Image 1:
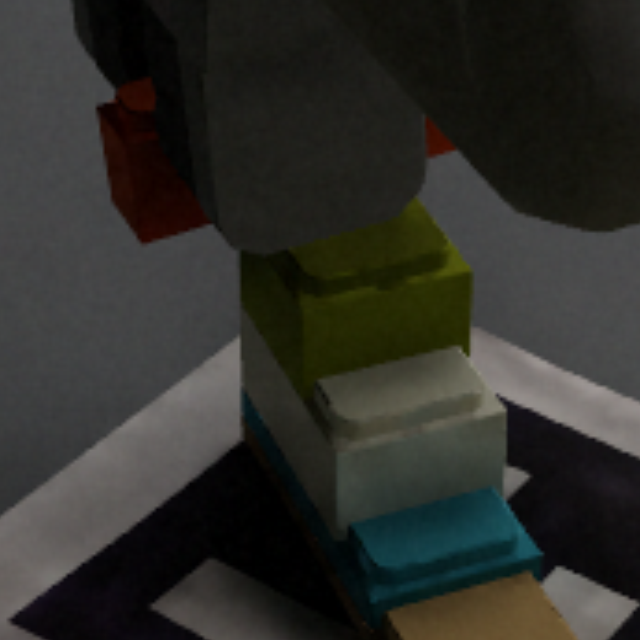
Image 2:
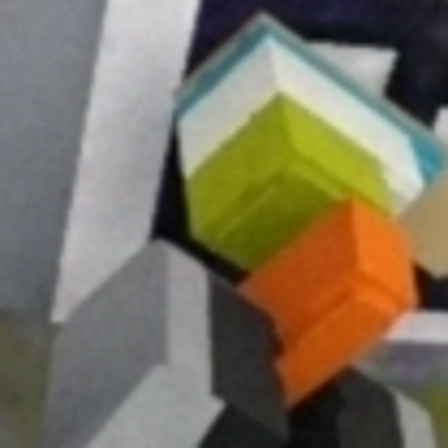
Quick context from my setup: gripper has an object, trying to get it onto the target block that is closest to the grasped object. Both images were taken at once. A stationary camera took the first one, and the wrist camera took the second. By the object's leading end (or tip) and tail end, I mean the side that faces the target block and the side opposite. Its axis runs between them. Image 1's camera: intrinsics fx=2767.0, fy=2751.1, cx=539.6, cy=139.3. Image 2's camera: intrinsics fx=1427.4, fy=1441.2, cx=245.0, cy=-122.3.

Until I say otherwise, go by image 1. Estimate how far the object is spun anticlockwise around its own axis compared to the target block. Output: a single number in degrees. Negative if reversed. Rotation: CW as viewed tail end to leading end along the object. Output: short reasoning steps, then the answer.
Across its leading end, its midline runs from [126, 224] to [473, 120]
Matched to the target block, that would run from [125, 222] to [474, 121]
So it's rolled about 1° anticlockwise
Answer: 1

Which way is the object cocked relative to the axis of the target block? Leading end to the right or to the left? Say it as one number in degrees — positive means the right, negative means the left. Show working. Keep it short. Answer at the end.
Leading end at [303, 170]
10 mm back along its center line: [291, 69]
If it were straight, that would be at [303, 70]
The difference has a component of 11.9 px to the left
At about 12.09 px/mm, that's 11.9 / 12.09 = 1.0 mm
Its tail end leans asin(1.0 / 10) = 6° that way, so its leading end points to the right
Answer: 6

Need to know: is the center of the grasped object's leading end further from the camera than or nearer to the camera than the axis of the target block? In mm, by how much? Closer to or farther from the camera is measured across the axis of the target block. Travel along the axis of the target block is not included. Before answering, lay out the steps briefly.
Image 1: leading end at [303, 170], target block at [353, 223]
Image 2: leading end at [271, 299], target block at [297, 238]
Let g be the gap along the axis, d the offset away from image 1's camera, and s the offset to the right in image 1
s ≈ -4.2 mm
In image 1 it looks 4.4 mm out along the axis: 0.83 g + 0.56 d + 0.01 s = 4.4
In image 2 it looks 5.4 mm out along the axis: 0.69 g - 0.69 d - 0.2 s = 5.4
Solving: g = 5.9 mm, d = -0.8 mm
Answer: Nearer, 0.8 mm

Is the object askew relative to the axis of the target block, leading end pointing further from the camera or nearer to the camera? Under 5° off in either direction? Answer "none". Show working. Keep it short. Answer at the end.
If it were straight, the object would be seen about 57° from end-on
It's seen about 59° from end-on
Its tail end leans 59 - 57 = 2° further from the camera, so its leading end points nearer to the camera
Answer: none
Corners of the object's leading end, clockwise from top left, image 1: [111, 202], [454, 100], [492, 139], [141, 246]
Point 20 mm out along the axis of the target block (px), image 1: [354, 23]
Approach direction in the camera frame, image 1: [-0.04, 0.85, 0.53]
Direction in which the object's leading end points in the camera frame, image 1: [0.06, 0.85, 0.52]
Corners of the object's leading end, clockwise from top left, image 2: [143, 363], [351, 193], [406, 232], [198, 396]
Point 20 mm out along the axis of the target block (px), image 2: [328, 388]
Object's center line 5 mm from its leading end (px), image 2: [272, 337]
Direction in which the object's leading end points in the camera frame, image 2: [-0.02, -0.51, 0.86]
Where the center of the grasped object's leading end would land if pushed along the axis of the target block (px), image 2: [264, 259]
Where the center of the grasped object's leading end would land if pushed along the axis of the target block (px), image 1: [304, 227]

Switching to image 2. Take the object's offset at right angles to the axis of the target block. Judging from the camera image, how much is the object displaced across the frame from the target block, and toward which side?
3.9 mm toward the left

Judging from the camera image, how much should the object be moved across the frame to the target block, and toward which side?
3.9 mm toward the right
